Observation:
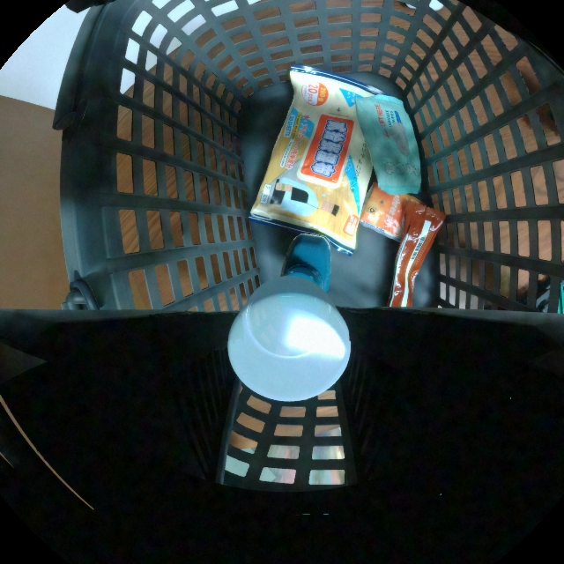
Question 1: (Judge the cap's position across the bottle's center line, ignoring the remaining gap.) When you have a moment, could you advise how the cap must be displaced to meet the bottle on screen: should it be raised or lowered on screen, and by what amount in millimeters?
Lowered, 5.3 mm
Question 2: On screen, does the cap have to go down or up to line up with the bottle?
Down
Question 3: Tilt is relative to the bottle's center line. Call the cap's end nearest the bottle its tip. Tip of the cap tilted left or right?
Left
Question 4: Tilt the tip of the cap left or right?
Right
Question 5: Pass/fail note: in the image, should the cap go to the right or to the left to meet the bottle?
To the left
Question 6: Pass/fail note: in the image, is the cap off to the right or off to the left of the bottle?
Off to the right
